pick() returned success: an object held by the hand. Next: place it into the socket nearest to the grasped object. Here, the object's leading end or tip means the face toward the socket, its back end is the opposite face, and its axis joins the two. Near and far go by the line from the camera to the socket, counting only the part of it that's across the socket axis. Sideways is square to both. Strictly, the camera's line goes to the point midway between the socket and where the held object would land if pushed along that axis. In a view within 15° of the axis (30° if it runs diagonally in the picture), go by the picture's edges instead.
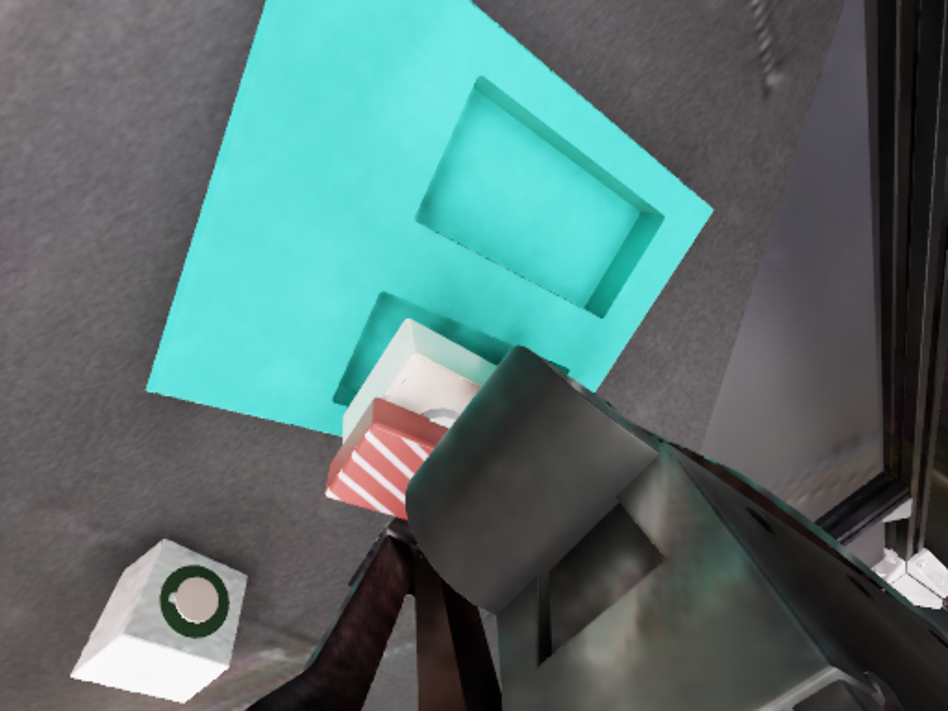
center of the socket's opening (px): x=461, y=384
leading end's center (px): x=476, y=414
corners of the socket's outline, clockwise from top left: x=381, y=289, x=571, y=369, x=519, y=452, x=330, y=402
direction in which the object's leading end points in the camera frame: [-0.19, -0.48, 0.86]
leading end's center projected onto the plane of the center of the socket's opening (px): x=465, y=394
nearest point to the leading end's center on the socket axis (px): x=472, y=403
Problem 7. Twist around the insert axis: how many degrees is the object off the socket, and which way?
5.7°, clockwise
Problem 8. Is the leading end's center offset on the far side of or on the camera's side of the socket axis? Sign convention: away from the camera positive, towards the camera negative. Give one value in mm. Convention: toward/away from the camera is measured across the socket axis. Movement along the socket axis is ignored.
+4
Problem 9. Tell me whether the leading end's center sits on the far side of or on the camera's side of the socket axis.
far side
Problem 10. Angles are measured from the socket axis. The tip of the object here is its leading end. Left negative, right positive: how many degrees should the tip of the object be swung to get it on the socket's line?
-7.4°
